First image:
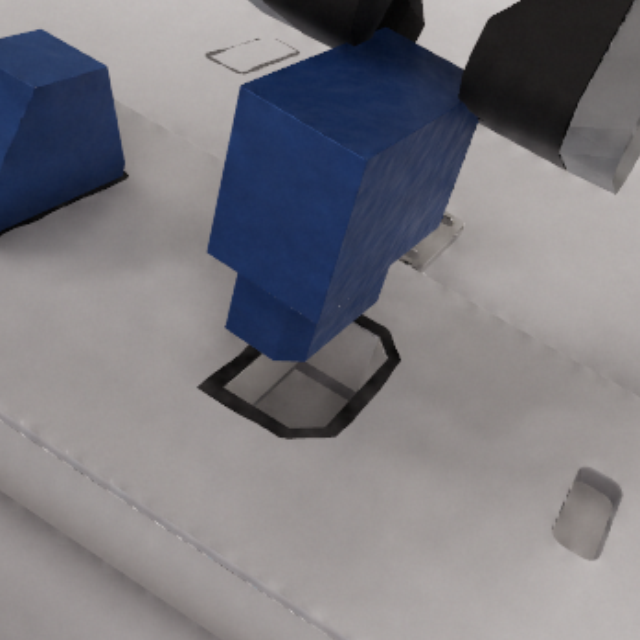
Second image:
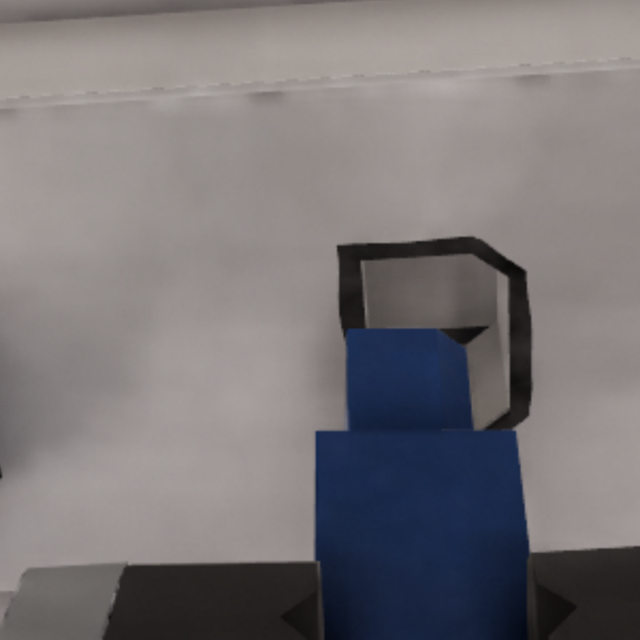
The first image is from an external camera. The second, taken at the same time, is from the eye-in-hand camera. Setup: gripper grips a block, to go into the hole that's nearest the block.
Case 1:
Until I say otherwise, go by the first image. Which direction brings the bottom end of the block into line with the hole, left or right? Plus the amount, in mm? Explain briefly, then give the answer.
Leading end at [311, 309], hole at [317, 364]
Gap along the axis ≈ 4.9 mm
Pushed straight in, it lands at [297, 347]
Its miss has a component of 24.5 px left
Scale that way ≈ 10.31 px/mm
Offset = 24.5 / 10.31 = 2.4 mm
Answer: Right, 2.4 mm

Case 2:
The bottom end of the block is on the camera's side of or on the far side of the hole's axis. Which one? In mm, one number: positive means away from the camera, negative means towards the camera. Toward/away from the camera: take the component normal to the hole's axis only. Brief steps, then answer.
The first image: leading end at [311, 309], hole at [317, 364]
The second image: leading end at [402, 406], hole at [438, 351]
Let g be the gap along the axis, d the offset away from the first image's camera, and s the offset to the right in the first image
s ≈ -2.4 mm
In the first image it looks 4.7 mm out along the axis: 0.77 g + 0.64 d + 0.01 s = 4.7
In the second image it looks 3.2 mm out along the axis: 0.76 g - 0.63 d - 0.19 s = 3.2
Solving: g = 4.9 mm, d = 1.5 mm
Answer: 1.5

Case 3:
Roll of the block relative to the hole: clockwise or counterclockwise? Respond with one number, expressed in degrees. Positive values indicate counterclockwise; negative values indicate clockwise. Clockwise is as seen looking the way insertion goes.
-4

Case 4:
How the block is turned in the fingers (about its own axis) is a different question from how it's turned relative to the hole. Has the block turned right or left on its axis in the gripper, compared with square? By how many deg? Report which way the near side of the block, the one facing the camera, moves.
Left, 3°

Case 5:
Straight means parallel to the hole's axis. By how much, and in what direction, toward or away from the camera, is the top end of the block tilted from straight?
4° toward the camera

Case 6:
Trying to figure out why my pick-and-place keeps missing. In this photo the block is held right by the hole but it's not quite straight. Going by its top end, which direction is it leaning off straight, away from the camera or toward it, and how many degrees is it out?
Toward the camera, 4°
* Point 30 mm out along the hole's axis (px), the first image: [418, 93]
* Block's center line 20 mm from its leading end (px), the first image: [363, 134]
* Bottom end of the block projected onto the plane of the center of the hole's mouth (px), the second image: [398, 347]
